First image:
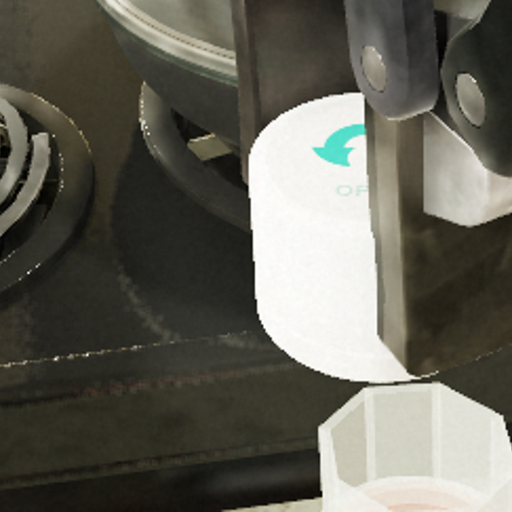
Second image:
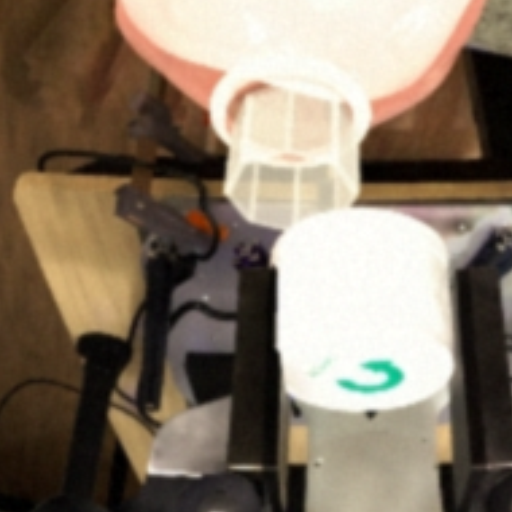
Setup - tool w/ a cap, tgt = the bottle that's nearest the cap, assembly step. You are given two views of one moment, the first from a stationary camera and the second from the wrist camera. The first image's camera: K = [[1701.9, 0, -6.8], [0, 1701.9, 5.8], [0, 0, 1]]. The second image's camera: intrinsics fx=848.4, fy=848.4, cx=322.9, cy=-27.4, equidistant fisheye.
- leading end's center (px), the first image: (374, 300)
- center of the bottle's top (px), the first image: (416, 448)
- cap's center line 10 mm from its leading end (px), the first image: (371, 240)
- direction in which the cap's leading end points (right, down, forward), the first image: [0.14, 0.86, 0.50]
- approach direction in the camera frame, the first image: [0.13, 0.86, 0.49]
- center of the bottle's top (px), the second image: (291, 193)
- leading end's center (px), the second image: (359, 261)
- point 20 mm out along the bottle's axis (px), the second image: (287, 282)
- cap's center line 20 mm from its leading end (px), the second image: (360, 359)
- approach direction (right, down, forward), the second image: [0.02, -0.58, 0.81]
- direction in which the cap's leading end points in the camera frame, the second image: [0.02, -0.57, 0.82]
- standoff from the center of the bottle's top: 14.4 mm
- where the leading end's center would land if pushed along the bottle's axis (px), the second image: (358, 198)
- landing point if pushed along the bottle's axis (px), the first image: (376, 384)
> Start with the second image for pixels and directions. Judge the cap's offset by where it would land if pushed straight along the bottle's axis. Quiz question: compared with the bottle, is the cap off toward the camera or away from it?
Away from it
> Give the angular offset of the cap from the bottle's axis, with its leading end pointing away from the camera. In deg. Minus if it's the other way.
+1
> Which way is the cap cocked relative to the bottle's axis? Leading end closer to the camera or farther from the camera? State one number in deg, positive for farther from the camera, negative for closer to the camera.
+1
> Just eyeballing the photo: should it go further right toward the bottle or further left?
It should go further left.
